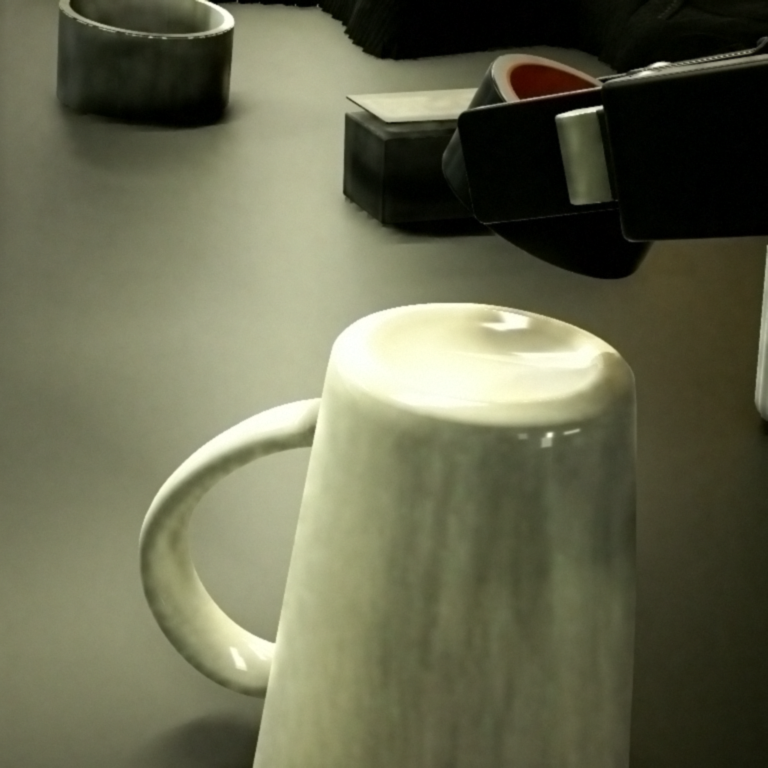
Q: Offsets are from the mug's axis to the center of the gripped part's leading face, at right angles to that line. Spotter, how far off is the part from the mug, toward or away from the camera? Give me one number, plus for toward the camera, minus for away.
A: -27.5 mm

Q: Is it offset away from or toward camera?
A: Away

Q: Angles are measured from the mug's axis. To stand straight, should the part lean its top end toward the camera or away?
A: away

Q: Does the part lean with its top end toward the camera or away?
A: toward

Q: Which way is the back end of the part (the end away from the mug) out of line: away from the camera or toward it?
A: Toward it

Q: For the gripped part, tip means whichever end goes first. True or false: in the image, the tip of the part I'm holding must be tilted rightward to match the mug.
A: True

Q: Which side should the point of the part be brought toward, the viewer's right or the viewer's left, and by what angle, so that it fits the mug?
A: The viewer's right, 22°

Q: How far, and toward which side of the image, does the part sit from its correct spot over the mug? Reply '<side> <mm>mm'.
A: right 8.1mm

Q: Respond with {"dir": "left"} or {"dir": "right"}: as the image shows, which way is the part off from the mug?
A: {"dir": "right"}
